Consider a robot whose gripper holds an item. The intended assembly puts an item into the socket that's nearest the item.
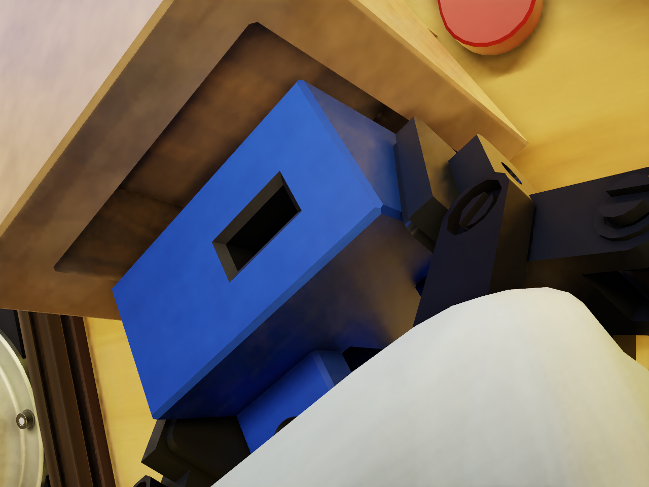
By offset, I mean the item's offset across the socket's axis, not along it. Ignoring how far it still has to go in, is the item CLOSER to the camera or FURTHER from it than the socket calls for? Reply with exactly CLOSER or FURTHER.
FURTHER
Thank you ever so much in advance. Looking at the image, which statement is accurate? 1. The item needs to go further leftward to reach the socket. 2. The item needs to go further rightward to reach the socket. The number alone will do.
1
